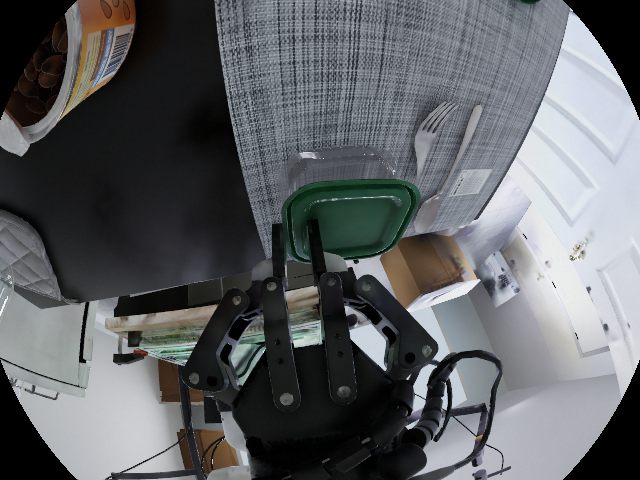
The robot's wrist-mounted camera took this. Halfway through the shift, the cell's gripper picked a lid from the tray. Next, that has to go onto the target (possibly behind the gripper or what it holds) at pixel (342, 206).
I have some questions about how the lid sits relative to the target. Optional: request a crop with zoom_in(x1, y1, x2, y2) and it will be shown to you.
zoom_in(250, 60, 470, 280)
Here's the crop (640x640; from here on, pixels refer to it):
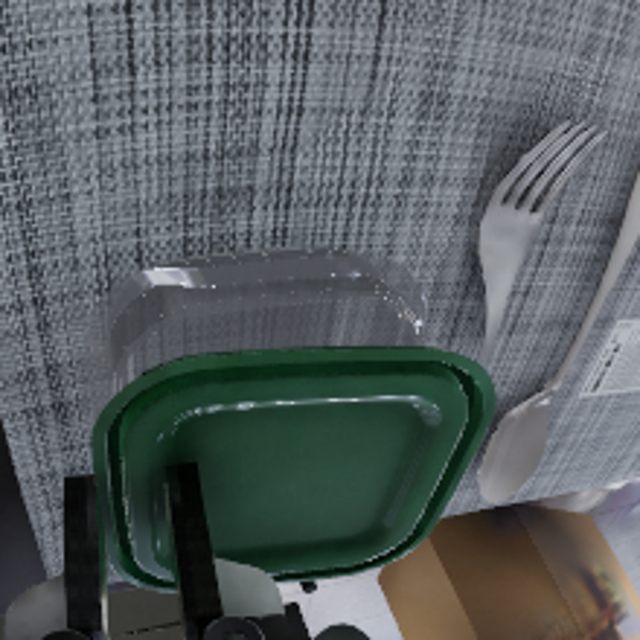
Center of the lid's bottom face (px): (287, 477)
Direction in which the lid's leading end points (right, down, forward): [-0.13, -0.83, 0.55]
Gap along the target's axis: 23.3 mm
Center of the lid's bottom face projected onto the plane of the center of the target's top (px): (258, 411)
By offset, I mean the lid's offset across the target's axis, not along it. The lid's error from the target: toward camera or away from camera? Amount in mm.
Toward camera, 6.9 mm.
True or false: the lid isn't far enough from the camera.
True
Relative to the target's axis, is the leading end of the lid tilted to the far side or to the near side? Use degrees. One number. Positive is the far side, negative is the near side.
0
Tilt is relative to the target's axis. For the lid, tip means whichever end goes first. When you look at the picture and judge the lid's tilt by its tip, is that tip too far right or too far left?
The tip is too far right.
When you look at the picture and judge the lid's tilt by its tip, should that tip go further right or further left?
The tip should go further left.
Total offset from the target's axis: 7.0 mm
